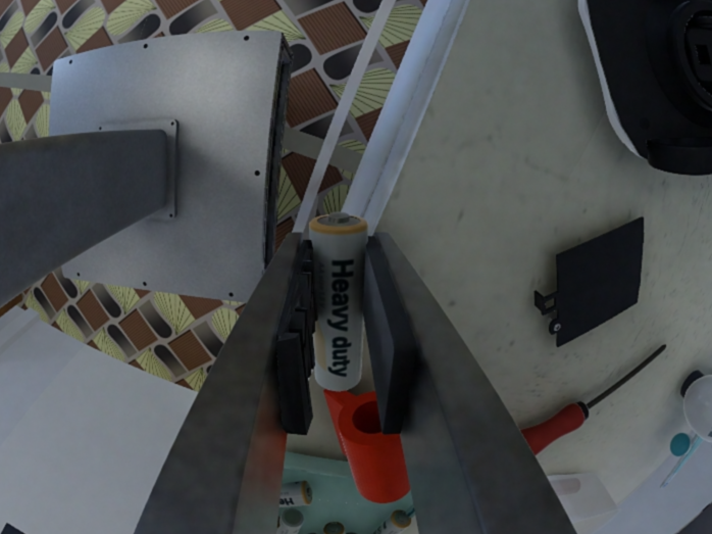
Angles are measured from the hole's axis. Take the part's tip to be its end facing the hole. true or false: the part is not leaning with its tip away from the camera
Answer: false
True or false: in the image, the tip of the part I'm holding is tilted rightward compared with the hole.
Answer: False
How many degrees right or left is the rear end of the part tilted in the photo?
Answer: 10.4° right.
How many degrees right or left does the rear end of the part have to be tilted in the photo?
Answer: 10.4° left.
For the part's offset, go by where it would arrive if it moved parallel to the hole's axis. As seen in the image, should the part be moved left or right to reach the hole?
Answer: Right
